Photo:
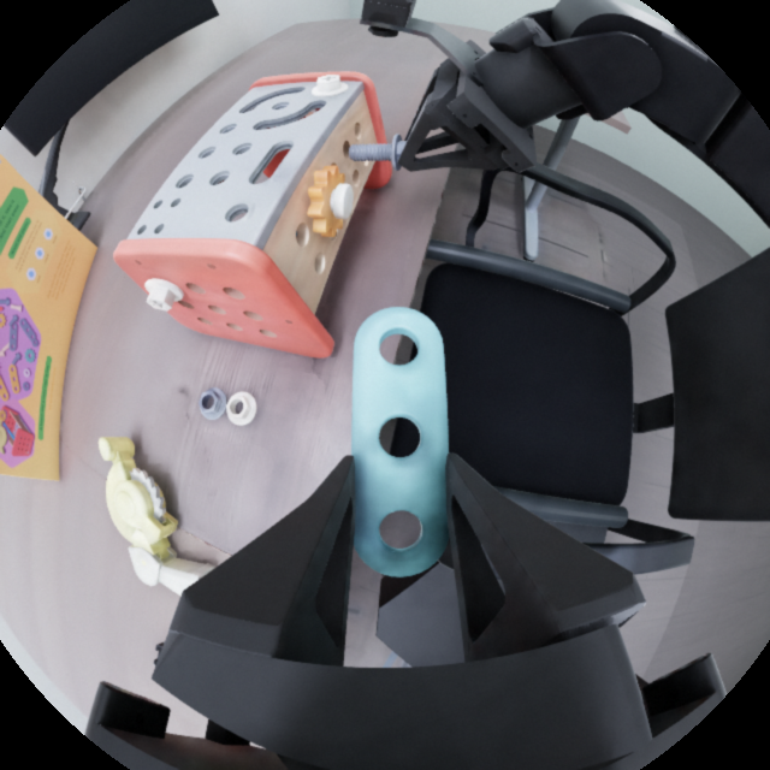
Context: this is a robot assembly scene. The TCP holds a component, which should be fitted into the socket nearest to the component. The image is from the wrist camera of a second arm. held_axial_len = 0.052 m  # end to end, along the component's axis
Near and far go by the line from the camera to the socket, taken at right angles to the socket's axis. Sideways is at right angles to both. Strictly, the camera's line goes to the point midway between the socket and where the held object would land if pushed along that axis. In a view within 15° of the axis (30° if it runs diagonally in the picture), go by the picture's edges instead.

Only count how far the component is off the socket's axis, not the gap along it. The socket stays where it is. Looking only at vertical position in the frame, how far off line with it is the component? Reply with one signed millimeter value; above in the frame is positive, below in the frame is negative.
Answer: -3 mm
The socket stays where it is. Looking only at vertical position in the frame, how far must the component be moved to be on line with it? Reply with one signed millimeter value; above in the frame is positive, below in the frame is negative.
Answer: +3 mm
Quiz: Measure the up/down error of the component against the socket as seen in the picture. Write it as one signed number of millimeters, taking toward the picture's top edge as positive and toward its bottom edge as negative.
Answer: -3 mm
